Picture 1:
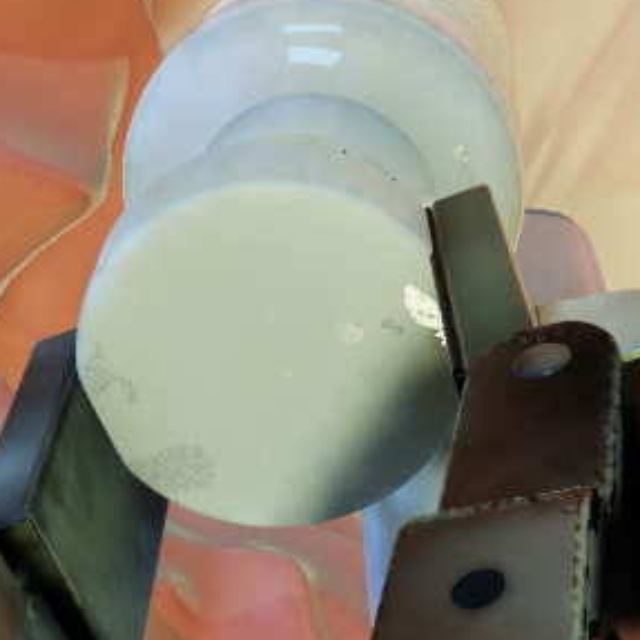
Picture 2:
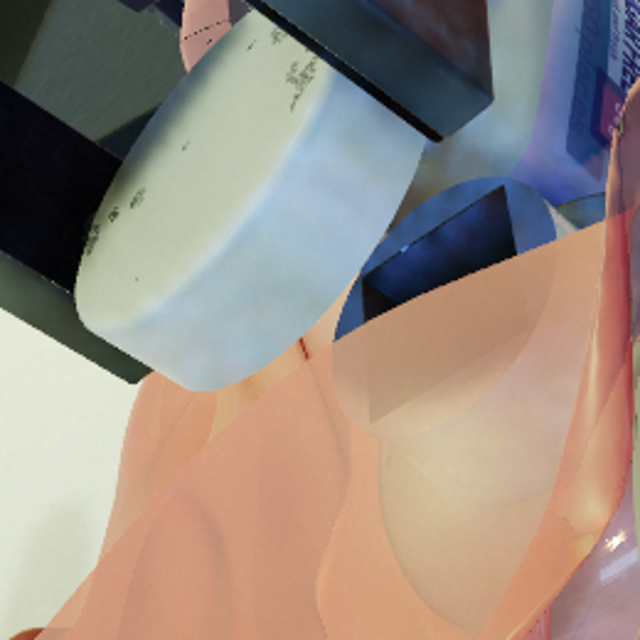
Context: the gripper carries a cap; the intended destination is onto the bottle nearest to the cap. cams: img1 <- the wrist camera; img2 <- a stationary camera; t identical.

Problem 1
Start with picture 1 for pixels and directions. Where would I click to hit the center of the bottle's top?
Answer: (299, 257)
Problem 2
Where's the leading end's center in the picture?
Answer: (277, 317)
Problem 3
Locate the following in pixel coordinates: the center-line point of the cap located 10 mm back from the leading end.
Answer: (274, 361)
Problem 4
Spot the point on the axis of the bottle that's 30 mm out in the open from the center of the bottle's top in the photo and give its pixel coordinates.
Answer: (260, 365)
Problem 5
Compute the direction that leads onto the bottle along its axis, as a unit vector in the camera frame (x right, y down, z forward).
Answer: [0.10, -0.41, 0.91]
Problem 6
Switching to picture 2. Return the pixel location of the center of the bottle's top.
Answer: (438, 300)
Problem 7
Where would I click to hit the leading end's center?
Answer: (292, 207)
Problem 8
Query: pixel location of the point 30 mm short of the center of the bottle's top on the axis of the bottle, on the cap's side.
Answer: (237, 145)
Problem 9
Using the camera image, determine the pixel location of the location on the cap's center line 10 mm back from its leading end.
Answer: (212, 152)
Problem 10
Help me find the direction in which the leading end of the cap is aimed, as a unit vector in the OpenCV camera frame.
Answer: [0.71, 0.57, 0.41]
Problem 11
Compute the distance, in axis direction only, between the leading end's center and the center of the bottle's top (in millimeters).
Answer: 21.4 mm
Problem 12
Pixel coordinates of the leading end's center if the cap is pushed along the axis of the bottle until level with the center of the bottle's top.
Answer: (432, 313)
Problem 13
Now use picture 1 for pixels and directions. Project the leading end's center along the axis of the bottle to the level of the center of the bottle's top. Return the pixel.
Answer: (303, 245)
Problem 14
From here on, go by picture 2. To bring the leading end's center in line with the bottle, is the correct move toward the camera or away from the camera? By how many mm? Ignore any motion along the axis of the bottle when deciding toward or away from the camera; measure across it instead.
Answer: away, 0.5 mm
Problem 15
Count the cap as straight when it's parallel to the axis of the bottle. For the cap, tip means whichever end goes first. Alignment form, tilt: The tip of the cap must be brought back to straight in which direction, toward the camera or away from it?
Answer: The tip must be brought back 7° away from the camera.
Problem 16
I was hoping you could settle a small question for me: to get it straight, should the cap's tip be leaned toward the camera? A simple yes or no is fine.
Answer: No
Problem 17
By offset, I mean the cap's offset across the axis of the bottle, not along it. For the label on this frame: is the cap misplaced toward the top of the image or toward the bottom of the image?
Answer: Bottom
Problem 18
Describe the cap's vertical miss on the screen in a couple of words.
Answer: Too far down
